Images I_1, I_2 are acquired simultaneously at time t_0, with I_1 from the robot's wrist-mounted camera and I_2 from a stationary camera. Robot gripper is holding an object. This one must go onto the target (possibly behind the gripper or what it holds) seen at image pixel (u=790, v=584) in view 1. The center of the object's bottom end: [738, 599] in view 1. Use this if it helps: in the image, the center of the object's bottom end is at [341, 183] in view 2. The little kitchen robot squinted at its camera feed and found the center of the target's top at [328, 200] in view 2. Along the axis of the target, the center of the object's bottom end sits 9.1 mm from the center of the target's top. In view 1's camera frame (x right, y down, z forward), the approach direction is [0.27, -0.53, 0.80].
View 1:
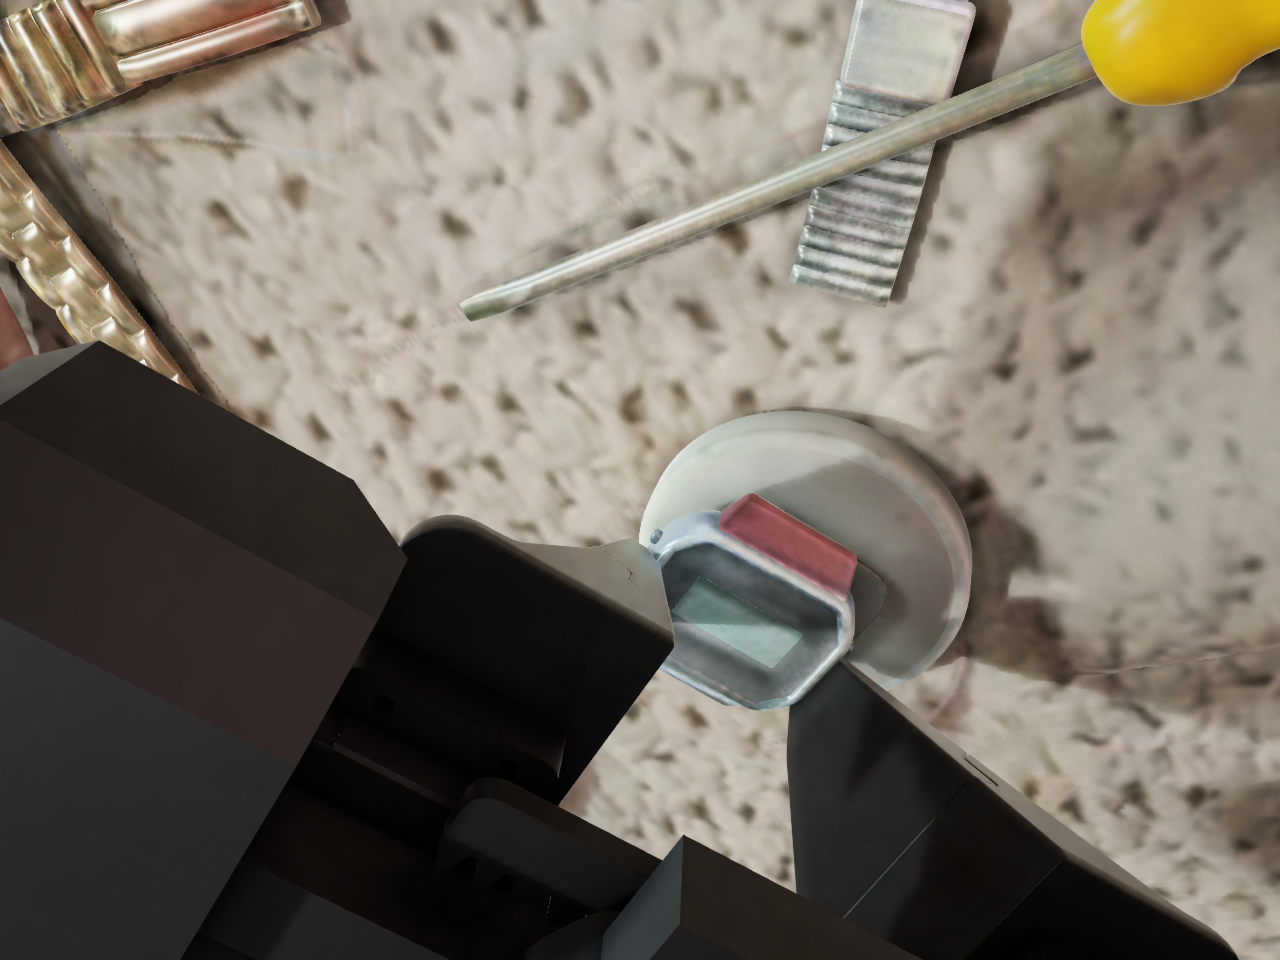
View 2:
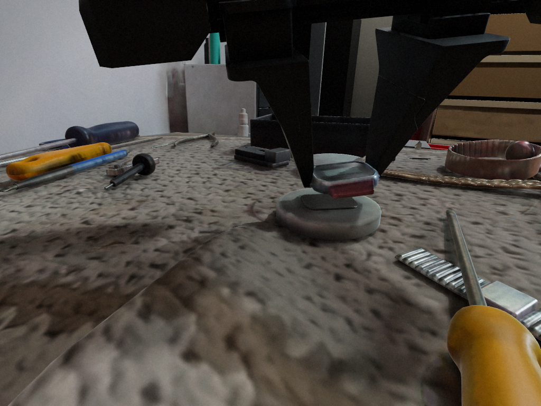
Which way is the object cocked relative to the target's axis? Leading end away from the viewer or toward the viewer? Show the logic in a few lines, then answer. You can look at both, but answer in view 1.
Leading end at [738, 599]
10 mm back along its center line: [732, 638]
If it were straight, that would be at [724, 638]
The difference has a component of 1.7 px toward the viewer
At about 4.8 px/mm, that's 1.7 / 4.8 = 0.4 mm
Its rear end leans asin(0.4 / 10) = 2° that way, so its leading end points away from the viewer
Answer: away
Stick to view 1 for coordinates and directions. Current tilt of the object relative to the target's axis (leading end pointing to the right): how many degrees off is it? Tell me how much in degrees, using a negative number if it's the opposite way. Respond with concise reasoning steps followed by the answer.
Leading end at [738, 599]
10 mm back along its center line: [732, 638]
If it were straight, that would be at [724, 638]
The difference has a component of 7.4 px to the right
At about 6.42 px/mm, that's 7.4 / 6.42 = 1.2 mm
Its rear end leans asin(1.2 / 10) = 7° that way, so its leading end points to the left
Answer: -7
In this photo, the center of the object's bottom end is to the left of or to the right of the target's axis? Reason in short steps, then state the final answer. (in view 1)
Leading end at [738, 599], target at [790, 584]
Gap along the axis ≈ 9.1 mm
Pushed straight on, it lands at [748, 566]
Its miss has a component of 45.1 px to the left
Scale that way ≈ 5.96 px/mm
Offset = 45.1 / 5.96 = 7.6 mm
Answer: left
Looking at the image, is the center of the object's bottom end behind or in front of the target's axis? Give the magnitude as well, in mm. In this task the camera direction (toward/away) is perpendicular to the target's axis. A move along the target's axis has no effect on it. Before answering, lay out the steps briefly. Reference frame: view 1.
View 1: leading end at [738, 599], target at [790, 584]
View 2: leading end at [341, 183], target at [328, 200]
Let g be the gap along the axis, d the offset away from view 1's camera, and s the offset to the right in view 1
s ≈ -7.6 mm
In view 1 it looks 4.8 mm out along the axis: 0.62 g + 0.78 d + 0.02 s = 4.8
In view 2 it looks 9.9 mm out along the axis: 0.94 g + 0.27 d - 0.21 s = 9.9
Solving: g = 9.1 mm, d = -0.9 mm
Answer: 0.9 mm in front
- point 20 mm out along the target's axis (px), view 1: [768, 661]
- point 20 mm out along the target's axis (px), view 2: [331, 164]
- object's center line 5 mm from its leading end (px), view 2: [341, 174]
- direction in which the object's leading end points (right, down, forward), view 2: [0.08, 0.90, 0.43]
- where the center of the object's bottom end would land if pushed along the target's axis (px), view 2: [340, 198]
